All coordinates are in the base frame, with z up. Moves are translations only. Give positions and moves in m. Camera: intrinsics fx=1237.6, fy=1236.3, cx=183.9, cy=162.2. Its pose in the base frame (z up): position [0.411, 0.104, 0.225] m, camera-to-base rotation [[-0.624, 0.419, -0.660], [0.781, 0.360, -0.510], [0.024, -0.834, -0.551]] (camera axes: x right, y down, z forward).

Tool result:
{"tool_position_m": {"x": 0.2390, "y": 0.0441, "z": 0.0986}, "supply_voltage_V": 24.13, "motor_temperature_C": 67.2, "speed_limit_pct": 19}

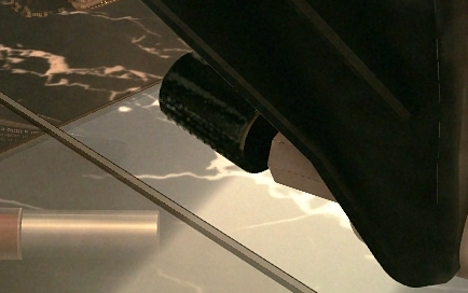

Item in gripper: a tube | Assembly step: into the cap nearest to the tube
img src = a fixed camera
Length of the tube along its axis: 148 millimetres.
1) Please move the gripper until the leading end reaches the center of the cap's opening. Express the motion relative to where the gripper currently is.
{"x": -0.0004, "y": -0.0050, "z": 0.0017}
